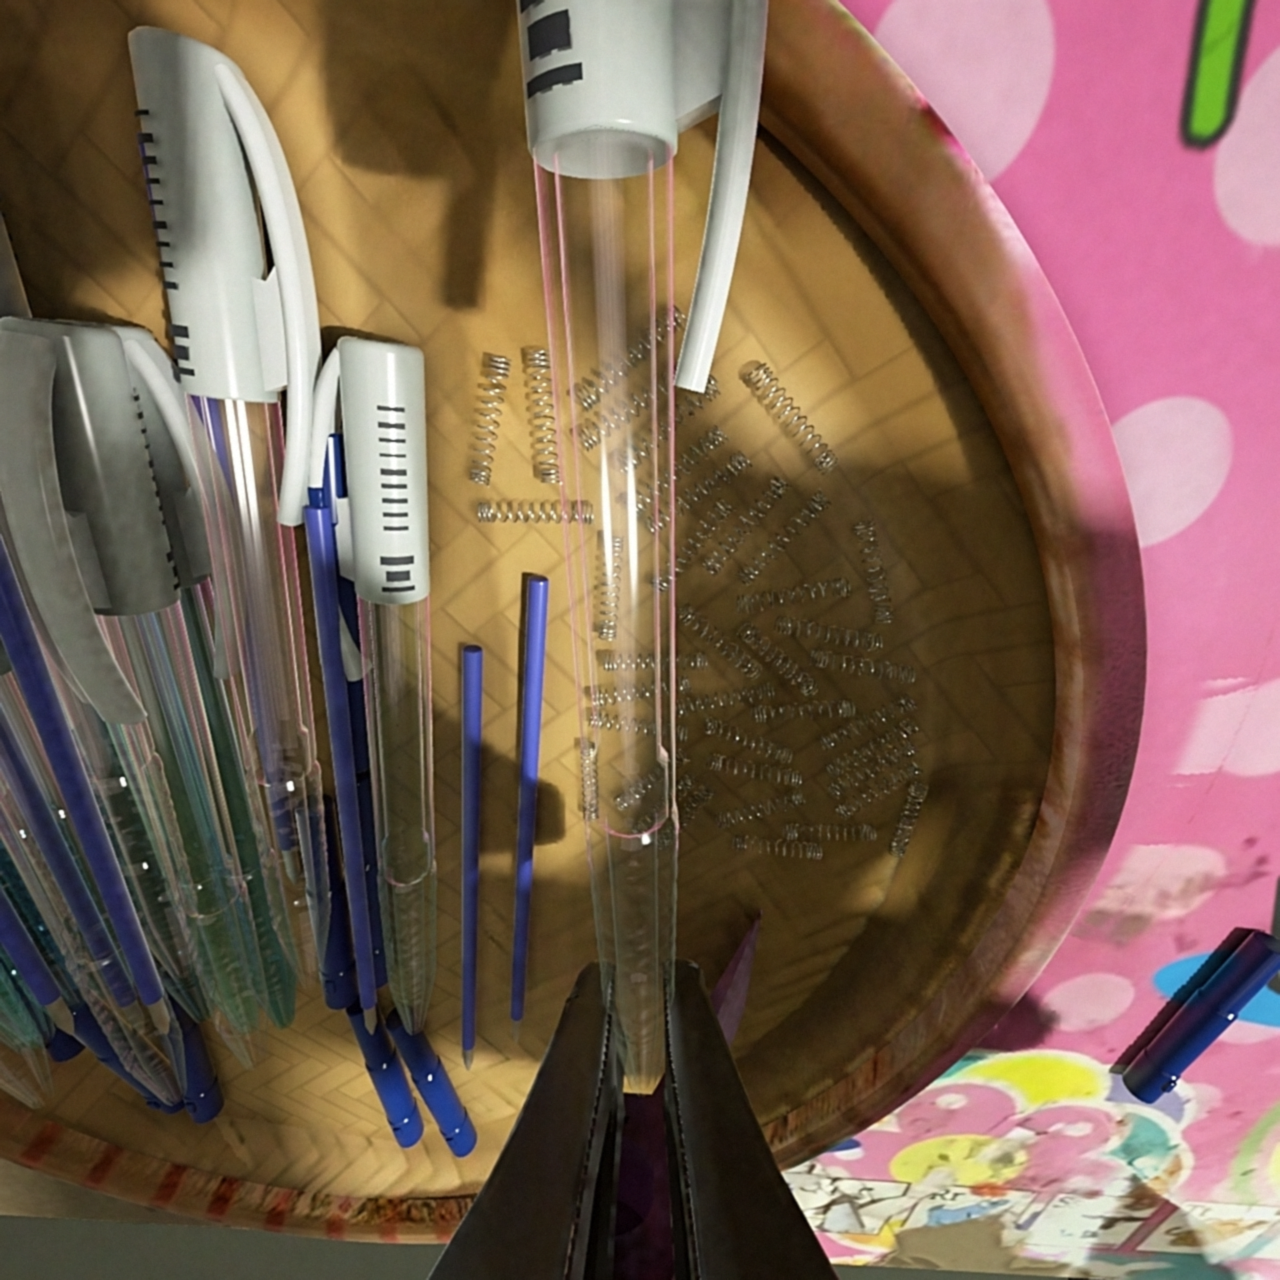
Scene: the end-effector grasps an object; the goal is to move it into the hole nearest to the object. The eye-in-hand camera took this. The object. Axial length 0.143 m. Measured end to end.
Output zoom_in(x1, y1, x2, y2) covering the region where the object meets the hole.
zoom_in(410, 860, 830, 1280)
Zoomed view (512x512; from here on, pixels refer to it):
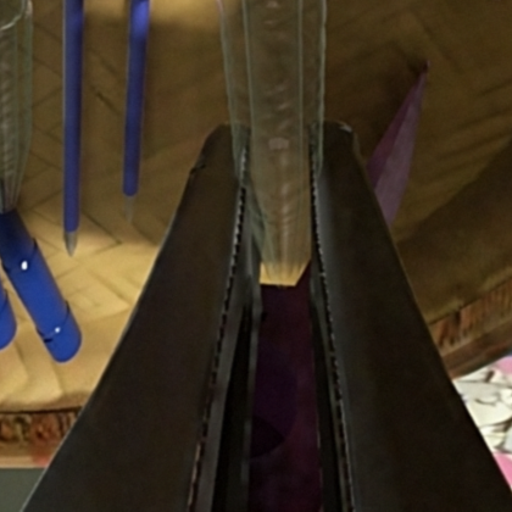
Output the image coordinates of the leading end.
[283, 270]
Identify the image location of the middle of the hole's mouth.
[252, 393]
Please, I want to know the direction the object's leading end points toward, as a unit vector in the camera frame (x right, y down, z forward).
[0.02, 0.91, 0.41]
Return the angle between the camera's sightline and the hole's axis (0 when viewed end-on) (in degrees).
21°
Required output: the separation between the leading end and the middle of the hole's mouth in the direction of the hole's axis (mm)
7 mm
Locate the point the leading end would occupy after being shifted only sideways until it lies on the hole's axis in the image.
[253, 362]
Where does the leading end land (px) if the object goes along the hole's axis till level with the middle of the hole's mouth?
[281, 301]
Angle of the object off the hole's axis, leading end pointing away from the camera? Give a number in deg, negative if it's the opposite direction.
-1
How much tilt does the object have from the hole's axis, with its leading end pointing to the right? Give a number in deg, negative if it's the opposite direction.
3
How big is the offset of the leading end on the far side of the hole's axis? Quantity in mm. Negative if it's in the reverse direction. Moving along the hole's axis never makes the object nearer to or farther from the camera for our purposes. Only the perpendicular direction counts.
9
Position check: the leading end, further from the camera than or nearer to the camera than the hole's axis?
further
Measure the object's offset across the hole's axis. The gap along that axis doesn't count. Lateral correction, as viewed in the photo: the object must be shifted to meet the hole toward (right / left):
Left
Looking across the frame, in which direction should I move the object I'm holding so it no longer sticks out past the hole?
To the left.
